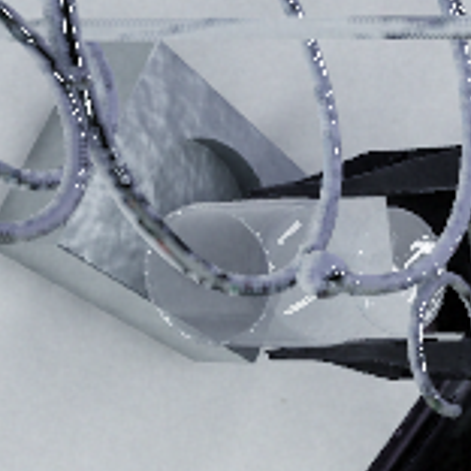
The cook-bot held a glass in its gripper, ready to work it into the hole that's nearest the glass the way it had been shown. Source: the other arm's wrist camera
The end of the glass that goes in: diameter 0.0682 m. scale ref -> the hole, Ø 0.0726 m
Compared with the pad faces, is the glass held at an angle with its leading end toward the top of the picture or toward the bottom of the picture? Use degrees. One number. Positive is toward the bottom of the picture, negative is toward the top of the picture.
-0.4
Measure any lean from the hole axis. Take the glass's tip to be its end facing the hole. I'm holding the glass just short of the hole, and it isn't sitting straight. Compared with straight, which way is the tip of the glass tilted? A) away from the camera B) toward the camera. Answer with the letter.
A
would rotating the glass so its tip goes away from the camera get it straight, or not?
no
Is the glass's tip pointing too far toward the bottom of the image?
Yes
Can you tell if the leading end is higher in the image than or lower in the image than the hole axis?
Lower
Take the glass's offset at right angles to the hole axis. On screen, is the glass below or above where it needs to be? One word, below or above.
below
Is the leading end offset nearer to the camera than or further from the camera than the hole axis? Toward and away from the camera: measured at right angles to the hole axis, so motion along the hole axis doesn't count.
Nearer
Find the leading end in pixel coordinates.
[213, 275]
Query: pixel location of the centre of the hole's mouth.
[212, 214]
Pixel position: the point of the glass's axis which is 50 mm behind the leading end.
[293, 273]
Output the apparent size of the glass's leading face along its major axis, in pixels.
145 px
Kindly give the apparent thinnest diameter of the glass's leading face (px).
127 px
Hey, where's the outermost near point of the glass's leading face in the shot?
[143, 275]
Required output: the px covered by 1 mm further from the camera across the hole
1.7
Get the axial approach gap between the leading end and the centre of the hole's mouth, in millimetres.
5.0 mm
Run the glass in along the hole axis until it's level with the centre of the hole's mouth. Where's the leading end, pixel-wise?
[204, 274]
